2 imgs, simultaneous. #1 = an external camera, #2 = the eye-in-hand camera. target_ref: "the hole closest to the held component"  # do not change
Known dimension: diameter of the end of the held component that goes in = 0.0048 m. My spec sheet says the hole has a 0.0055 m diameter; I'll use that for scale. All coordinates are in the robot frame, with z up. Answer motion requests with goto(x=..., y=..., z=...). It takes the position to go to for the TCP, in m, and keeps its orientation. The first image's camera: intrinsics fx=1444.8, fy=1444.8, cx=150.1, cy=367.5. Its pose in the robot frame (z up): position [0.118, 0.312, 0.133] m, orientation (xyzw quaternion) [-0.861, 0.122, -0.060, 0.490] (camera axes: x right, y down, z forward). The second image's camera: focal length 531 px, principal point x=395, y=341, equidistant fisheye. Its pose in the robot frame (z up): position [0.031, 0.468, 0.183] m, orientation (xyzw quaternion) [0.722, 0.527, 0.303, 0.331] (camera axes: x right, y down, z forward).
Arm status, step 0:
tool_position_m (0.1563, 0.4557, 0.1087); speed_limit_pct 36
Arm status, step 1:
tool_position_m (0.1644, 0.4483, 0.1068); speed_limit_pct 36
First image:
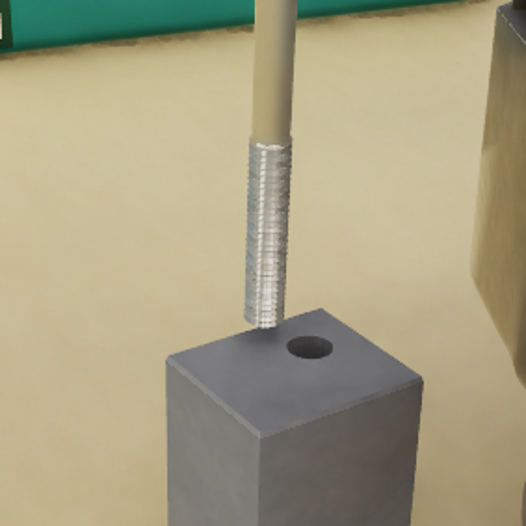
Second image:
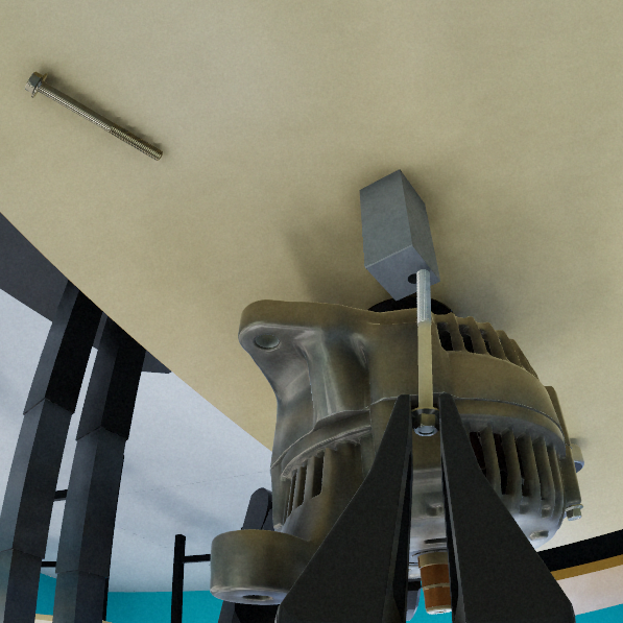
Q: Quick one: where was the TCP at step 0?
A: (0.1563, 0.4557, 0.1087)
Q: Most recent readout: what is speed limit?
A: 36%
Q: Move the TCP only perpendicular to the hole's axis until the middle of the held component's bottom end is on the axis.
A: goto(x=0.1688, y=0.4444, z=0.1068)
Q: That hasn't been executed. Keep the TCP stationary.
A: goto(x=0.1644, y=0.4483, z=0.1068)
